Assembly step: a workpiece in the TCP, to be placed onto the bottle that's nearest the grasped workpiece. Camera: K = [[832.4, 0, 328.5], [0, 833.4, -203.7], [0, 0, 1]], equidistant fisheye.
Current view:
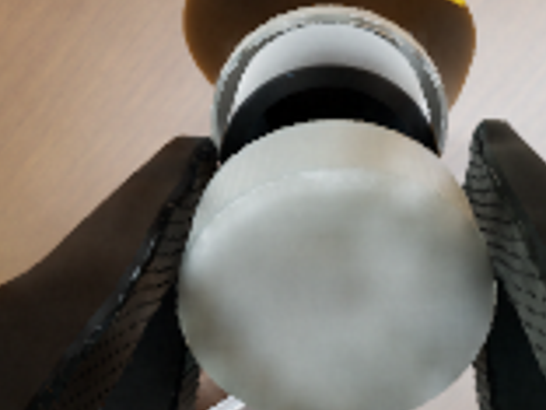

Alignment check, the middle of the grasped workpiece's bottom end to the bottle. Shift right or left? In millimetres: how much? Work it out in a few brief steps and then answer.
Leading end at (334, 250), bottle at (329, 167)
Gap along the axis ≈ 6.5 mm
Pushed straight on, it lands at (333, 222)
Its miss has a component of 4.7 px right
Scale that way ≈ 8.89 px/mm
Offset = 4.7 / 8.89 = 0.5 mm
Answer: left, 0.5 mm
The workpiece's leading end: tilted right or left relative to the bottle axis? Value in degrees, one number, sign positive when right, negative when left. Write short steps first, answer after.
Leading end at (334, 250)
10 mm back along its center line: (336, 293)
If it were straight, that would be at (334, 300)
The difference has a component of 1.7 px right
At about 10.44 px/mm, that's 1.7 / 10.44 = 0.2 mm
Its back end leans asin(0.2 / 10) = 1° that way, so its leading end points left
Answer: -1
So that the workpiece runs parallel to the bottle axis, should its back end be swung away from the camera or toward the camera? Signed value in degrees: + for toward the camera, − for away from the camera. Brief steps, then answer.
Leading end at (334, 250)
10 mm back along its center line: (336, 293)
If it were straight, that would be at (334, 300)
The difference has a component of 6.4 px toward the camera
At about 8.18 px/mm, that's 6.4 / 8.18 = 0.8 mm
Its back end leans asin(0.8 / 10) = 5° that way, so its leading end points away from the camera
Answer: -5
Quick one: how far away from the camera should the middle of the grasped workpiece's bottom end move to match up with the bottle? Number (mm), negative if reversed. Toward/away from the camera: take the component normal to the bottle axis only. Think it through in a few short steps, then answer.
Leading end at (334, 250), bottle at (329, 167)
Gap along the axis ≈ 6.5 mm
Pushed straight on, it lands at (333, 222)
Its miss has a component of 54.9 px away from the camera
Scale that way ≈ 7.65 px/mm
Offset = 54.9 / 7.65 = 7.2 mm
Answer: -7.2
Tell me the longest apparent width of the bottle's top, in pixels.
221 px
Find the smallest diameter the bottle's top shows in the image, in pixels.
193 px
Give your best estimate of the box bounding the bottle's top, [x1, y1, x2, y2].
[219, 66, 438, 259]
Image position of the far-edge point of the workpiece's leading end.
(334, 364)
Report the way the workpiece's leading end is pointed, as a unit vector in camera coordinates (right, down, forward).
[-0.01, 0.09, 1.00]
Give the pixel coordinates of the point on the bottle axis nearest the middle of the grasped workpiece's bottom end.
(329, 193)
